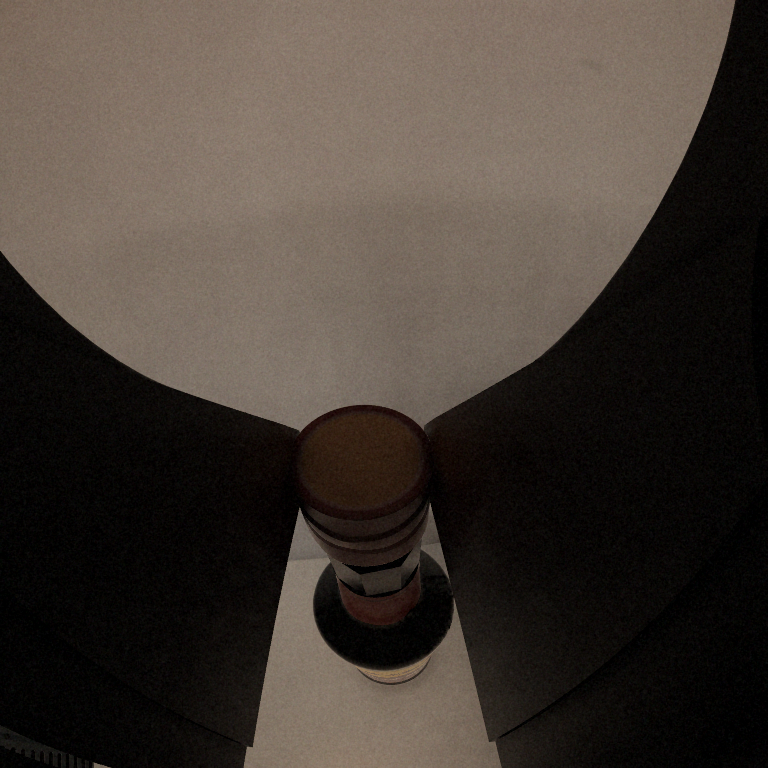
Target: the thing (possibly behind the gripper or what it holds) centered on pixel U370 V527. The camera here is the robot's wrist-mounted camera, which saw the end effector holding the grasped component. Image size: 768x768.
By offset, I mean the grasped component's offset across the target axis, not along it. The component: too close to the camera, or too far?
Too far
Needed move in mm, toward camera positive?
3 mm
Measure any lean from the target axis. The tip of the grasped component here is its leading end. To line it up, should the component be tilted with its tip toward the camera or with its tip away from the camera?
Tilt it 2.8° with its tip away from the camera.
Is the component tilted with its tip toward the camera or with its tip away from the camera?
It's tilted 2.8° with its tip toward the camera.
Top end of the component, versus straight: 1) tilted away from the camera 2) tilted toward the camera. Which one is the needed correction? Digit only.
2
